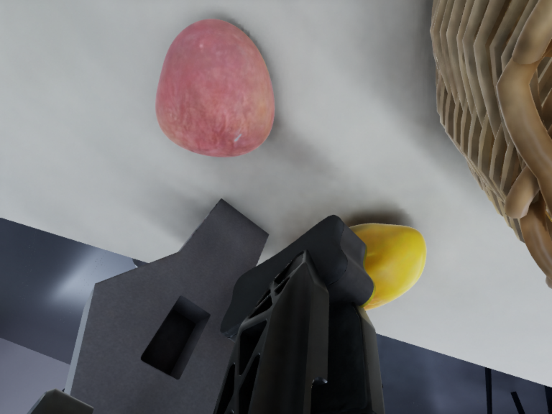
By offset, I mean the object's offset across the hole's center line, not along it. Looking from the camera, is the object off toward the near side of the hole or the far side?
Far side
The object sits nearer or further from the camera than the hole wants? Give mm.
Further, 18.2 mm.
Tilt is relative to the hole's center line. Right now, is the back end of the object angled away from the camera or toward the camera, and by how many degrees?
Away from the camera, 11 degrees
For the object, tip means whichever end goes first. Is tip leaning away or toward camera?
toward
